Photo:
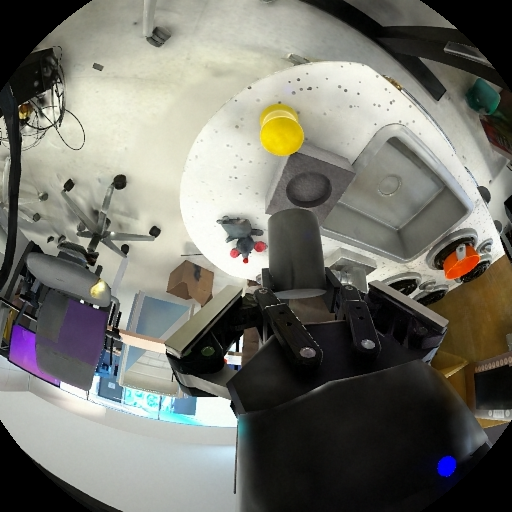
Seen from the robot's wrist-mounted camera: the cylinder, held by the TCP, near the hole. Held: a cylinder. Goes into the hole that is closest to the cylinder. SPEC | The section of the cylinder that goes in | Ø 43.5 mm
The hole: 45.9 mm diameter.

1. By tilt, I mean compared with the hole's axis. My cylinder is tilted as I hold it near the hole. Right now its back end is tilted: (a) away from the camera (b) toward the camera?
a
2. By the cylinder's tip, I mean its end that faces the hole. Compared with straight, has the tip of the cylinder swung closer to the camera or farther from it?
closer
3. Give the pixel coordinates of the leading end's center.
[292, 221]
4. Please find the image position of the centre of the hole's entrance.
[309, 190]
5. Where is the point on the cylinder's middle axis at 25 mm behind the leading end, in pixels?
[295, 249]
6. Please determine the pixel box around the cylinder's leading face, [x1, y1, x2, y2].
[267, 207, 318, 233]
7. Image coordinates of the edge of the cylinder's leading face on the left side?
[267, 225]
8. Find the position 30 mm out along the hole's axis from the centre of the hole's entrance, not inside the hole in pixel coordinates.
[313, 211]
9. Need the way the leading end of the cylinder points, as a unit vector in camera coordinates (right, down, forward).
[-0.01, -0.94, 0.35]
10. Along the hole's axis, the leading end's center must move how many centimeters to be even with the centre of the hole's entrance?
3.98 cm
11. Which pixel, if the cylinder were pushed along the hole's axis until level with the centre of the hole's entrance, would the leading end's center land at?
[289, 192]
